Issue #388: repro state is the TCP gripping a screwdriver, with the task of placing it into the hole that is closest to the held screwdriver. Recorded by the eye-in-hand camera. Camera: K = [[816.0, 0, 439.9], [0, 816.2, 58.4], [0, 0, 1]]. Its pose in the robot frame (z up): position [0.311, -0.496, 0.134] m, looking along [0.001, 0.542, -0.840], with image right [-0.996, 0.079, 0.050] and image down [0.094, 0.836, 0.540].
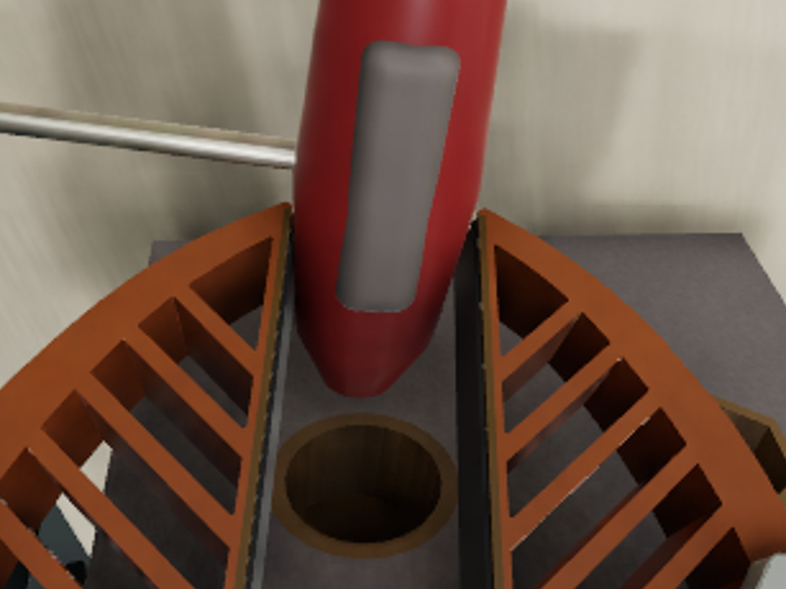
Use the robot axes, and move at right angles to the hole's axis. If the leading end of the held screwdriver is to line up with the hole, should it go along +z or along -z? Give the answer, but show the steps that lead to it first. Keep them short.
Move right ≈ 3.1 mm, along [-0.97, 0.21, 0.09]
Move to the far side ≈ -9.8 mm, along [-0.09, 0.02, -1.00]
z: 3.1 × 0.09 + -9.8 × -1.0 = 10.1 mm
So: +z

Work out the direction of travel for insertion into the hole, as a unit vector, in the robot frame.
[0.21, 0.98, 0.00]

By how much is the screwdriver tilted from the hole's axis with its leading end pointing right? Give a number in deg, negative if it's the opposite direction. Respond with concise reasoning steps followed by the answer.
Leading end at (357, 376)
50 mm back along its center line: (395, 130)
If it were straight, that would be at (387, 128)
The difference has a component of 7.7 px right
At about 7.9 px/mm, that's 7.7 / 7.9 = 1.0 mm
Its tail end leans asin(1.0 / 50) = 1° that way, so its leading end points left
So: -1

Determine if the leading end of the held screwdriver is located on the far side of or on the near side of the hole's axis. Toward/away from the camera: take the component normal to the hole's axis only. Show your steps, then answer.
Leading end at (357, 376), hole at (364, 480)
Gap along the axis ≈ 11.9 mm
Pushed straight in, it lands at (352, 421)
Its miss has a component of 57.2 px to the far side
Scale that way ≈ 5.83 px/mm
Offset = 57.2 / 5.83 = 9.8 mm
So: Far side

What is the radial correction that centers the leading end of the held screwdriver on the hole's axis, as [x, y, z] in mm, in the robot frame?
[-2.2, 0.5, 10.0]

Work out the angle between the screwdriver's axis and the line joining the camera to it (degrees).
36

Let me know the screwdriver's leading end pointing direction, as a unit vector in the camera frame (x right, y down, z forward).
[-0.15, 0.83, 0.53]
